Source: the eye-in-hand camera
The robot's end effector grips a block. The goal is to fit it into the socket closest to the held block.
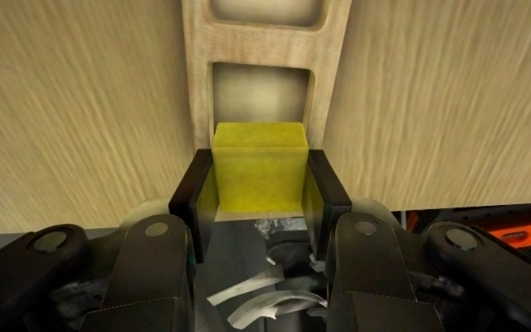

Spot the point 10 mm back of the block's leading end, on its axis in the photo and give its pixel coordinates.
[260, 170]
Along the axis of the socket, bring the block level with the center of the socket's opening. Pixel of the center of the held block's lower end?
[260, 147]
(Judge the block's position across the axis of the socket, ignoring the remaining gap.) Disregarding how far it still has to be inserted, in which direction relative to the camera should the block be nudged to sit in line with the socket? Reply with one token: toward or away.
toward
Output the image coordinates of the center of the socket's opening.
[259, 116]
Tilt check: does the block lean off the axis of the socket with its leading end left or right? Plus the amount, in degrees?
0 degrees
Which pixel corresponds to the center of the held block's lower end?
[260, 154]
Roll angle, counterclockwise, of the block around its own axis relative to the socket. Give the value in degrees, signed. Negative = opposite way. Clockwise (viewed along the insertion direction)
4
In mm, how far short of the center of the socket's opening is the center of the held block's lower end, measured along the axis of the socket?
6 mm
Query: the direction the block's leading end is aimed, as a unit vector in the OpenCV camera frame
[-0.02, -0.63, 0.78]
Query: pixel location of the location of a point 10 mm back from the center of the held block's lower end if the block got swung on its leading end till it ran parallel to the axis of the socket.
[260, 168]
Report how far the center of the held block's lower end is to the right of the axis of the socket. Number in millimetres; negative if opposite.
0
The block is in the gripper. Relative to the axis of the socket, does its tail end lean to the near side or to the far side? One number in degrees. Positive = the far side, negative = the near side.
6
